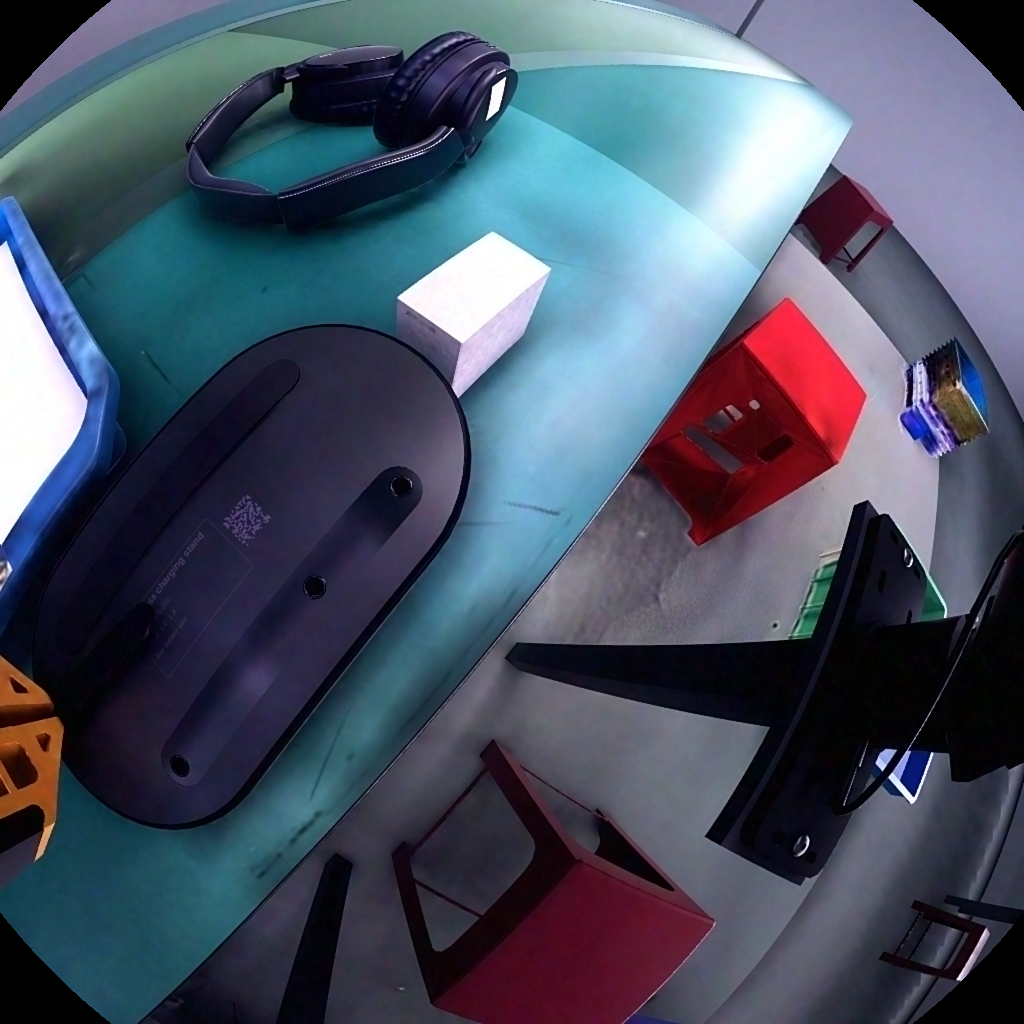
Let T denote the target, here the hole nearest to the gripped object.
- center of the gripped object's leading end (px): (151, 609)
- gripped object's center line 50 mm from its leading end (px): (59, 710)
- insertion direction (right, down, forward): [0.58, -0.74, 0.35]
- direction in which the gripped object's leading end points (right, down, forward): [0.70, -0.62, 0.36]
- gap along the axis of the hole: 115.9 mm
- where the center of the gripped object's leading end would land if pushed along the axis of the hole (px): (422, 322)
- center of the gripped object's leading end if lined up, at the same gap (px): (150, 608)
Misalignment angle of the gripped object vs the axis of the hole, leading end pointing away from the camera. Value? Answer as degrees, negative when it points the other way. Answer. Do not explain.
-4
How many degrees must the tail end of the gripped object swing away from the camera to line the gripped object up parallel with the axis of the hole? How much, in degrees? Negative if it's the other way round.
-4
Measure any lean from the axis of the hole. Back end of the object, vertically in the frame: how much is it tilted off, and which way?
9°, up
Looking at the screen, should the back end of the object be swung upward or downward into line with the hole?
downward
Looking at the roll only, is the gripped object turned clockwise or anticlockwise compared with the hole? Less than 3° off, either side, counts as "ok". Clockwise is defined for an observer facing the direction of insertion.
anticlockwise
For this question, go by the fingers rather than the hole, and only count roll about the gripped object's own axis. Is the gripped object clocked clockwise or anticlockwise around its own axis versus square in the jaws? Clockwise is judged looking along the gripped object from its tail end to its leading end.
anticlockwise
